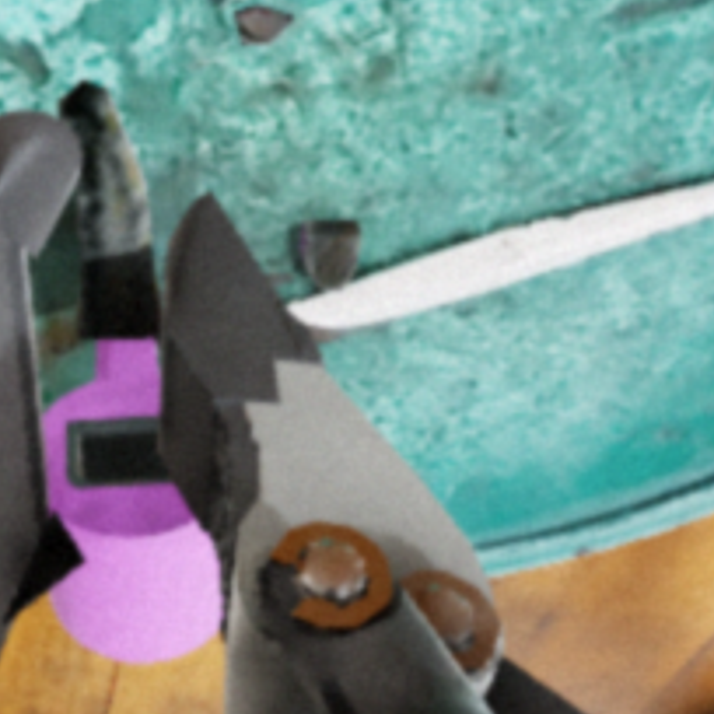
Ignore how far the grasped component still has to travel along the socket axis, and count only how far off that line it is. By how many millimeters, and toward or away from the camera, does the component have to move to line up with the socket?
3.5 mm away from the camera.
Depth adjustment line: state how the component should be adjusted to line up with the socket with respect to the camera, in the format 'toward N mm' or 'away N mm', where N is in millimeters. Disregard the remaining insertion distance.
away 3.5 mm
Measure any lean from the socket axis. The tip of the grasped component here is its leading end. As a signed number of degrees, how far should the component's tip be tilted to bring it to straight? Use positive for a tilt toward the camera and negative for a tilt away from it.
+12.4°
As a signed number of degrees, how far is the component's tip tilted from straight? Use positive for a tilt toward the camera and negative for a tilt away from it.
-12.4°
